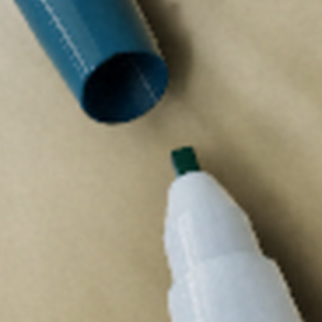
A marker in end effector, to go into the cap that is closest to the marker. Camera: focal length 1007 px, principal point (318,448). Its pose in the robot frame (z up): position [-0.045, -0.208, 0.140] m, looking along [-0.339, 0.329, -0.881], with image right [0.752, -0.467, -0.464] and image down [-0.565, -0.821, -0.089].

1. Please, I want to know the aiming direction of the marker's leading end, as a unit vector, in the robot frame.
[0.15, 0.98, -0.10]

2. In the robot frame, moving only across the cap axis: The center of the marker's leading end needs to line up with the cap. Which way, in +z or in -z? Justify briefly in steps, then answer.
Move right ≈ -2.4 mm, along [0.94, 0.00, -0.34]
Move away from the camera ≈ -2.6 mm, along [-0.34, -0.01, -0.94]
z: -2.4 × -0.34 + -2.6 × -0.94 = 3.3 mm
Answer: +z

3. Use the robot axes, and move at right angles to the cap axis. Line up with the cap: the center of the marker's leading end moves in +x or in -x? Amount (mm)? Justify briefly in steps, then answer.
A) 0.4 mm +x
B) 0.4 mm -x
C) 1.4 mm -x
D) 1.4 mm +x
Move right ≈ -2.4 mm, along [0.94, 0.00, -0.34]
Move away from the camera ≈ -2.6 mm, along [-0.34, -0.01, -0.94]
x: -2.4 × 0.94 + -2.6 × -0.34 = -1.4 mm
Answer: C

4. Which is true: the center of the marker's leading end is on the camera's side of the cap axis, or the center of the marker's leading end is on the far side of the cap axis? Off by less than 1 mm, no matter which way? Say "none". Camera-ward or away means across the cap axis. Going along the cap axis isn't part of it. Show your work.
Leading end at (179,149), cap at (125,88)
Gap along the axis ≈ 11.9 mm
Pushed straight in, it lands at (145,91)
Its miss has a component of 12.6 px away from the camera
Scale that way ≈ 4.89 px/mm
Offset = 12.6 / 4.89 = 2.6 mm
Answer: far side

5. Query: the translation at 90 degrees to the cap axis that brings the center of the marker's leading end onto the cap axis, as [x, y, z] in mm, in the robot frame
[-1.4, 0.0, 3.3]

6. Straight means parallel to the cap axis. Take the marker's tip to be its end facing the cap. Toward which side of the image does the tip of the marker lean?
Right

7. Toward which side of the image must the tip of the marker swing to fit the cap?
Left

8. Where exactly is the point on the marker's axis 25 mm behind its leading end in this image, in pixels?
(225,294)

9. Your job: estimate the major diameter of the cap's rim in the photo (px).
90 px

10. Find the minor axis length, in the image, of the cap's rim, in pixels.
64 px

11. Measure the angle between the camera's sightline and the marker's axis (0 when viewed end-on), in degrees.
51°

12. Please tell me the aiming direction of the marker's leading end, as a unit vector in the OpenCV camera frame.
[-0.30, -0.88, 0.36]

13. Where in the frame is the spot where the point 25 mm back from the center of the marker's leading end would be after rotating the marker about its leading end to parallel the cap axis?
(256,282)
